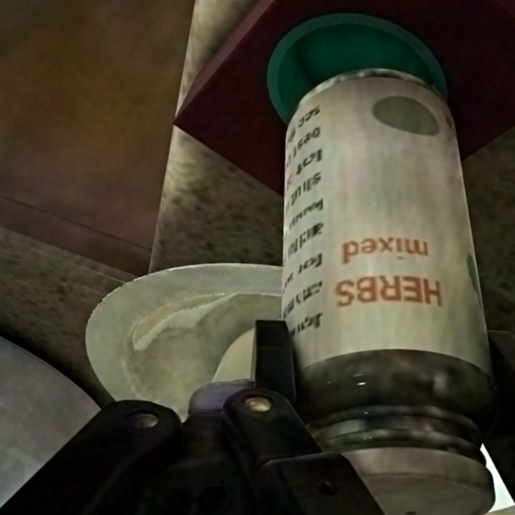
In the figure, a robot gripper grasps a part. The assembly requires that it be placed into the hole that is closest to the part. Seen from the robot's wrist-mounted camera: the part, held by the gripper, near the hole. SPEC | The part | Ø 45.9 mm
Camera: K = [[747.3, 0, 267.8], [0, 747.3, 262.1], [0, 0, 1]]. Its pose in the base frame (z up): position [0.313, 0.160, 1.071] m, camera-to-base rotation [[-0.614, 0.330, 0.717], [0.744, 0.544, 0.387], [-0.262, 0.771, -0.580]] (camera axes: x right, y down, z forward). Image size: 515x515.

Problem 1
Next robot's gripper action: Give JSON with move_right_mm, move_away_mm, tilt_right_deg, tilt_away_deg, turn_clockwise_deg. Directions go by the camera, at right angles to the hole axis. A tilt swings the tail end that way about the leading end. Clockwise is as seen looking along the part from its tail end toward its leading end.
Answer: {"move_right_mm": -6.4, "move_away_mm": 1.6, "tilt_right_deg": -14, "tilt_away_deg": -1, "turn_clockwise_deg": 0}
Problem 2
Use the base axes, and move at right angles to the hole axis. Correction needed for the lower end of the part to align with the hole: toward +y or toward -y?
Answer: -y
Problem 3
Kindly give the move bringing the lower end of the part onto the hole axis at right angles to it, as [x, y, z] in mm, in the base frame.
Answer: [4.8, -4.5, 0.0]
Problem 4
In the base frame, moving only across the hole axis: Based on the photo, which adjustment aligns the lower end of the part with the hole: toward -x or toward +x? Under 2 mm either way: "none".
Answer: +x
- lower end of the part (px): [368, 125]
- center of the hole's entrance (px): [354, 93]
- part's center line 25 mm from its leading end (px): [372, 195]
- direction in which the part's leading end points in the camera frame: [0.03, -0.82, 0.57]
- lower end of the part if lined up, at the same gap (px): [345, 123]
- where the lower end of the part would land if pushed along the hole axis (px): [377, 94]
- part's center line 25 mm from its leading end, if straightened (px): [350, 189]
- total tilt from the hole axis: 13.7°
